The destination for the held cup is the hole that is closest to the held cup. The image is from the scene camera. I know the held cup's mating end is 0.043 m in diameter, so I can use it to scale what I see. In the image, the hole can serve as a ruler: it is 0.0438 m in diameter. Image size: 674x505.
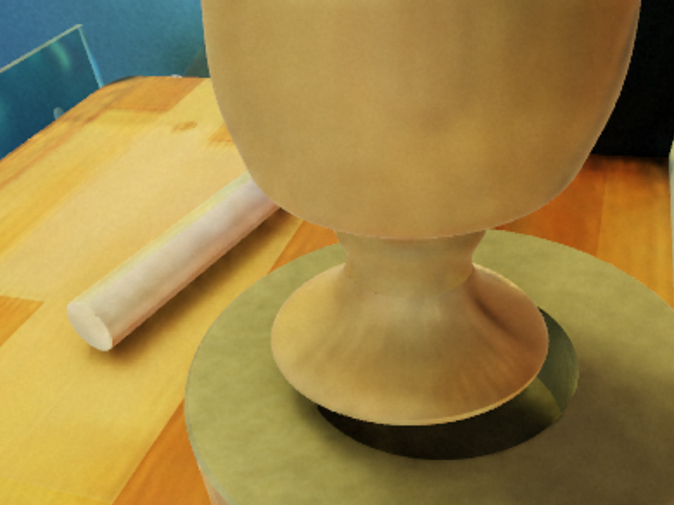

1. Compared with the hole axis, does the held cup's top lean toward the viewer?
No
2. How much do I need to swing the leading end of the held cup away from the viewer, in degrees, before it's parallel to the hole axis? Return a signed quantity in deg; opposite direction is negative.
3
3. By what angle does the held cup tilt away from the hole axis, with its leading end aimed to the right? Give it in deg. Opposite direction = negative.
-2
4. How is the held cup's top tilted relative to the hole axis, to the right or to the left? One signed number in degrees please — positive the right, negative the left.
2
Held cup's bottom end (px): [406, 340]
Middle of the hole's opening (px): [437, 357]
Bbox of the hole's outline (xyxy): [303, 280, 578, 459]
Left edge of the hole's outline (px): [304, 358]
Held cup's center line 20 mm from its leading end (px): [409, 224]
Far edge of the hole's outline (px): [435, 280]
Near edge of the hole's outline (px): [439, 460]
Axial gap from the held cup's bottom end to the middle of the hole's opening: 3.7 mm
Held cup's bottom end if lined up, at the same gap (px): [437, 340]
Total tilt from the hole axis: 4°
